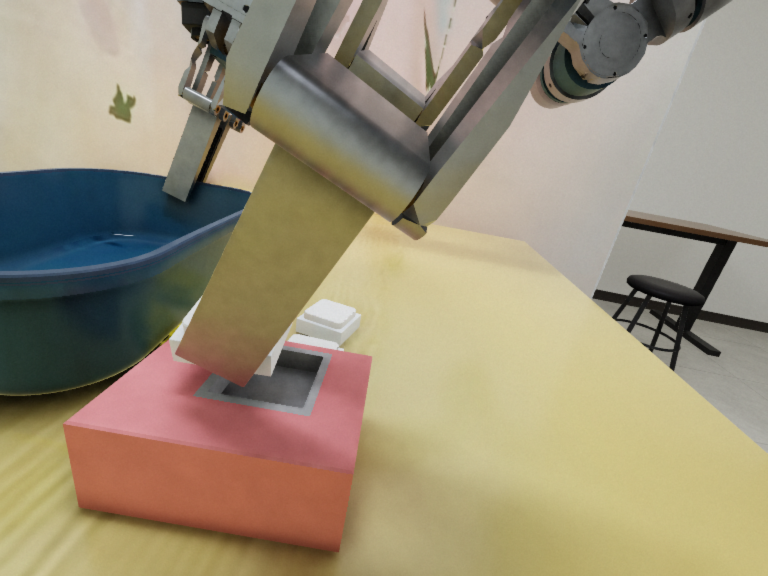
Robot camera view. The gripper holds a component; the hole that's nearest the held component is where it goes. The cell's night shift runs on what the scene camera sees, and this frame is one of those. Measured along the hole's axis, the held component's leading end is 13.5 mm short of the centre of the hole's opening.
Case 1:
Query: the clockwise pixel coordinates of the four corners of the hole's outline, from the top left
[246, 343], [323, 356], [303, 408], [207, 391]
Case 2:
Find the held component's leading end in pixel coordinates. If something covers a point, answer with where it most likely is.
[240, 336]
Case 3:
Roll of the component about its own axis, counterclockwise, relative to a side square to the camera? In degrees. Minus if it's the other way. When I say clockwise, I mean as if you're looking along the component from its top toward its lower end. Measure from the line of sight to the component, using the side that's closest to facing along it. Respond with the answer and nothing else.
-23
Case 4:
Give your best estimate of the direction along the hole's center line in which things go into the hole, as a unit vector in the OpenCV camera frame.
[-0.17, 0.92, 0.36]
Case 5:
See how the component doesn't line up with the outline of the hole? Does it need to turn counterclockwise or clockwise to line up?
clockwise
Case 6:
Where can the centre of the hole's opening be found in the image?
[271, 372]
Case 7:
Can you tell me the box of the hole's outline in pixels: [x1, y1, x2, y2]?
[207, 343, 323, 408]
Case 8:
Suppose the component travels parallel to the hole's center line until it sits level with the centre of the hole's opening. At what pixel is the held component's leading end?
[239, 368]
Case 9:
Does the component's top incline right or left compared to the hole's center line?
Left
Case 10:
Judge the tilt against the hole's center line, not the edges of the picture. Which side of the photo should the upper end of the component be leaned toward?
The right.
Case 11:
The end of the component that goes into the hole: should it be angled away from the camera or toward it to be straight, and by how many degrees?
Toward the camera, 13°
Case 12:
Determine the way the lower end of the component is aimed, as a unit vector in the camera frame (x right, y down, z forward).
[-0.18, 0.81, 0.56]
